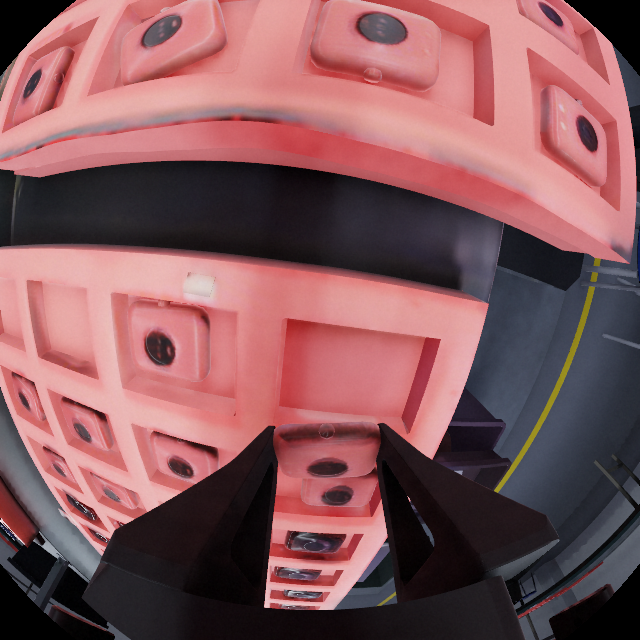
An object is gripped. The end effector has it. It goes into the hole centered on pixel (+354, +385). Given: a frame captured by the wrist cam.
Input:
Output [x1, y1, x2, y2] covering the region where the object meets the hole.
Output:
[150, 230, 480, 560]
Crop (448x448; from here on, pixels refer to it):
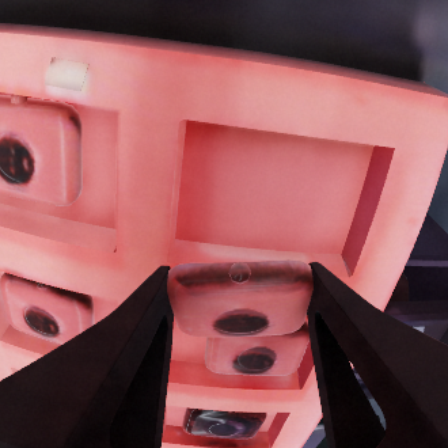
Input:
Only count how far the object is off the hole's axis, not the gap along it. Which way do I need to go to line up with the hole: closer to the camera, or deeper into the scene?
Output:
Closer to the camera.
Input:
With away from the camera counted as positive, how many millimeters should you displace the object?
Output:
-23.3 mm
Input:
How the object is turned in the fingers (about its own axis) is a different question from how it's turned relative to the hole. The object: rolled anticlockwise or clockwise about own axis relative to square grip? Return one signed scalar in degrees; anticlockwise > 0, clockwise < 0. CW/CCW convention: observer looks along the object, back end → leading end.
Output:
1
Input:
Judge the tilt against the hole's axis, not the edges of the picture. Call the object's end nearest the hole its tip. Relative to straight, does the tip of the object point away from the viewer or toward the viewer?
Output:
toward
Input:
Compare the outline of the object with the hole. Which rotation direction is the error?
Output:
Counterclockwise
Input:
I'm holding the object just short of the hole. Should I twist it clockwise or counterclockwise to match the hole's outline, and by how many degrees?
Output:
Clockwise, 10 degrees.
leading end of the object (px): (240, 291)
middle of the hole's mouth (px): (277, 210)
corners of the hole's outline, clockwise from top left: (179, 118), (395, 146), (351, 278), (166, 262)
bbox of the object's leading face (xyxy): [164, 255, 314, 317]
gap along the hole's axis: 7.5 mm
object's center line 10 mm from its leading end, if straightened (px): (240, 314)
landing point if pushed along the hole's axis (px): (239, 276)
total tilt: 16 degrees
